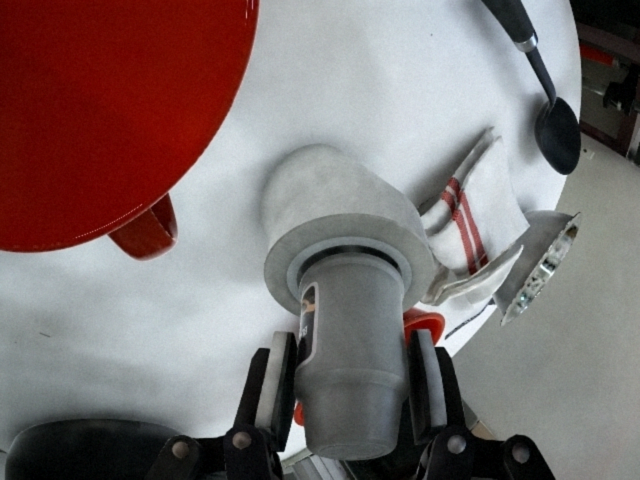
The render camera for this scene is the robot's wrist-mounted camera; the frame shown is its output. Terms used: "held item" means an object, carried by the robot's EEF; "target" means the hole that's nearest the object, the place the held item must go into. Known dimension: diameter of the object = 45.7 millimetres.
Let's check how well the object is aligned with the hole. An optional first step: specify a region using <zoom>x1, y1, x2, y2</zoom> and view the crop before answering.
<zoom>220, 150, 550, 480</zoom>
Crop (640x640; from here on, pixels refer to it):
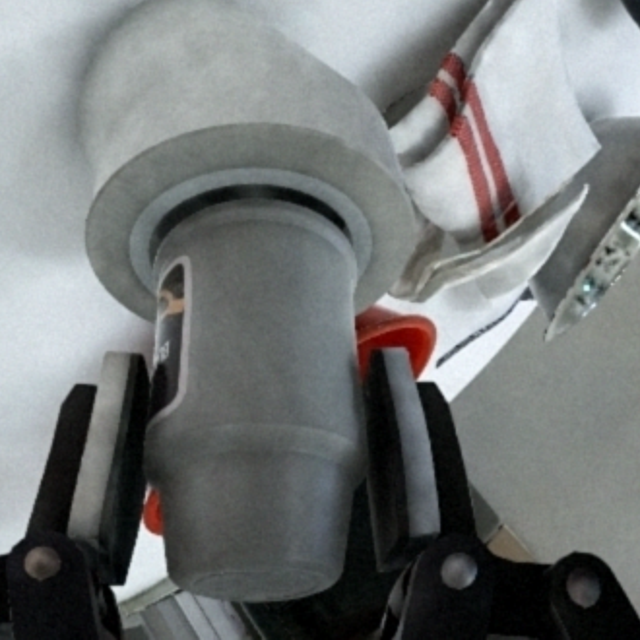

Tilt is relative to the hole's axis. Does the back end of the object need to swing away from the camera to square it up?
Yes

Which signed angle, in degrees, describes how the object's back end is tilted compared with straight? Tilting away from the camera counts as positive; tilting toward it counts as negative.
-6.0°

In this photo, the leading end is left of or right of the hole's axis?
right

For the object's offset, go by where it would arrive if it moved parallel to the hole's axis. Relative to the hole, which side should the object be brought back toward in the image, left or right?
Left

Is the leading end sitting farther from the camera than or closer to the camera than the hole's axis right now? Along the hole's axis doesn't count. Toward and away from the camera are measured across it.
farther

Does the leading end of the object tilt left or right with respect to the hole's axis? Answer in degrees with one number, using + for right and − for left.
0.2
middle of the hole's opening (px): [251, 258]
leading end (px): [255, 272]
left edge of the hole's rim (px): [149, 260]
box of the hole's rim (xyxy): [148, 184, 352, 315]
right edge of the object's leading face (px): [354, 268]
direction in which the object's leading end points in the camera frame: [0.05, -0.59, 0.80]
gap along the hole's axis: 0.22 cm
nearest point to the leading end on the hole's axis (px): [251, 265]
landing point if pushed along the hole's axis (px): [254, 265]
